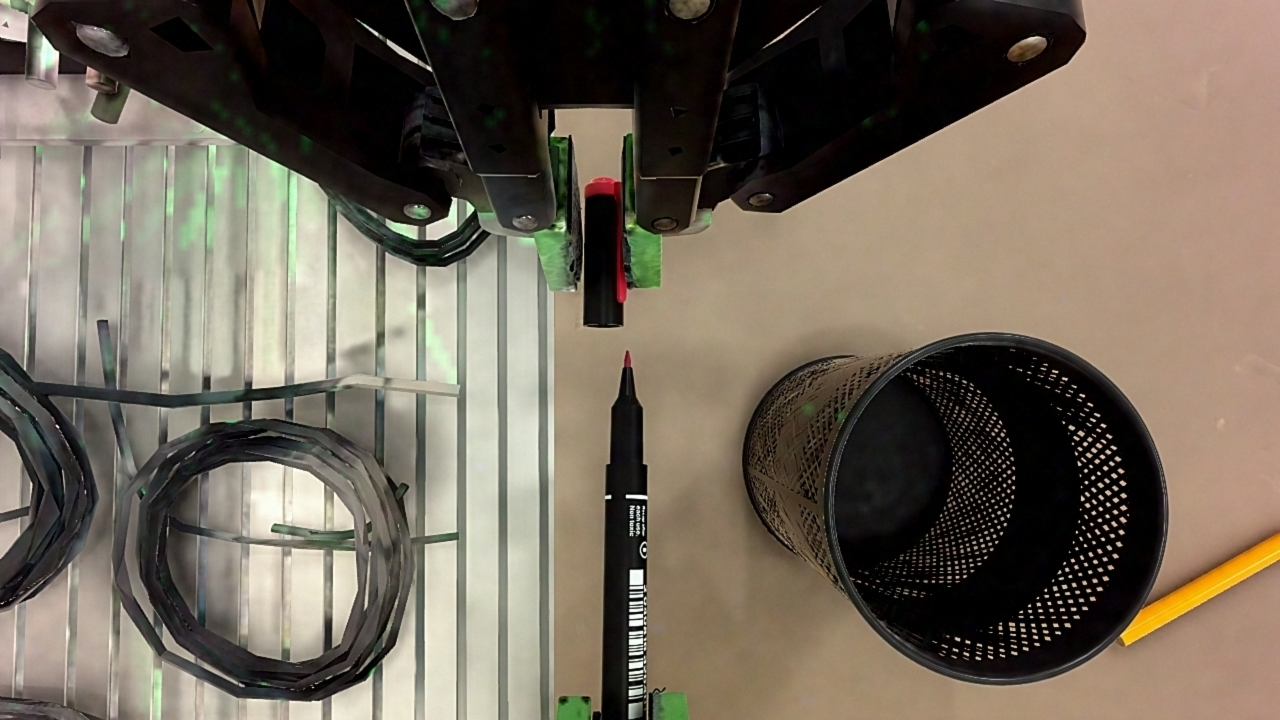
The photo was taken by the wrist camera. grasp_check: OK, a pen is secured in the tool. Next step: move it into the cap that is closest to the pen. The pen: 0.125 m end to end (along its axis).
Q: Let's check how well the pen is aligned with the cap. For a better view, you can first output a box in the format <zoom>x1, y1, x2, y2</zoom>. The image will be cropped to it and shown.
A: <zoom>540, 310, 710, 480</zoom>
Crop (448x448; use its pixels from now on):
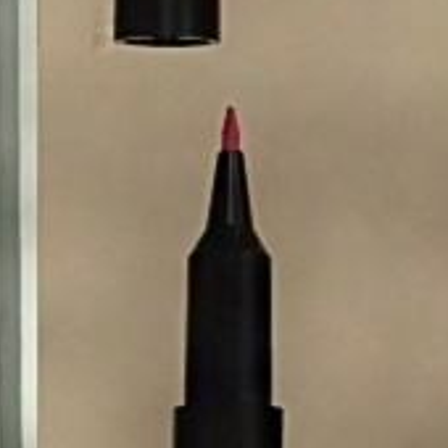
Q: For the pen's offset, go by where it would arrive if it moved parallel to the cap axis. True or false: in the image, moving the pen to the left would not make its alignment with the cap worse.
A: True
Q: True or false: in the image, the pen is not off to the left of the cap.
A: True
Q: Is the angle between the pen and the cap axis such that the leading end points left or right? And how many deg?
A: Right, 0.7°
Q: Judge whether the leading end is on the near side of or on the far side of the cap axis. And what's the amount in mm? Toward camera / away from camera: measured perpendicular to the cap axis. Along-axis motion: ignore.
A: Hard to tell from this view: probably between 4 mm to the near side and 8 mm to the far side. A closer look or another angle would help.
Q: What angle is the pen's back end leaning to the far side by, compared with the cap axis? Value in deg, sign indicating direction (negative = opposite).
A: -13.8
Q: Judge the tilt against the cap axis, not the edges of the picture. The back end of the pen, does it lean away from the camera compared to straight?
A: No
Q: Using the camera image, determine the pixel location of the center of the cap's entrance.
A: (167, 42)
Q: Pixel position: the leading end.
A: (231, 106)
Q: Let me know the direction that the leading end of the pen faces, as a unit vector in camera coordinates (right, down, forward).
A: [0.00, -0.96, 0.28]
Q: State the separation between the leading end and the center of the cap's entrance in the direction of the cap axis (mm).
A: 6 mm
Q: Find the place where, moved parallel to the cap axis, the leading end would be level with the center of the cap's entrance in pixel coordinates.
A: (231, 46)
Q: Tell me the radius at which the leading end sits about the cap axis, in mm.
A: 8 mm
